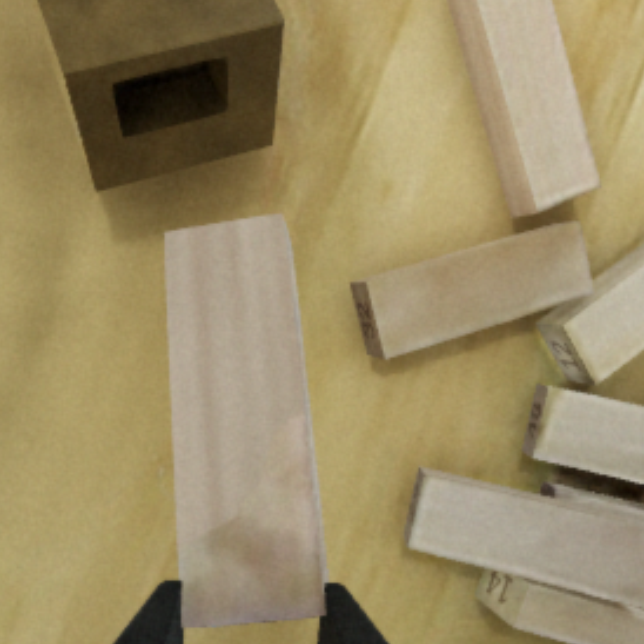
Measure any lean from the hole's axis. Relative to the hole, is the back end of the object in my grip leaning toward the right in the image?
No
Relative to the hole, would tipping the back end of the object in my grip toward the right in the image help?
Yes
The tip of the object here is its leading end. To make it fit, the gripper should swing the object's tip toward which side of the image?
Left
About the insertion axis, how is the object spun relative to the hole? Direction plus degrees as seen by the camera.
CCW 13°
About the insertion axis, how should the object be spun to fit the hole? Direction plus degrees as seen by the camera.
CW 13°
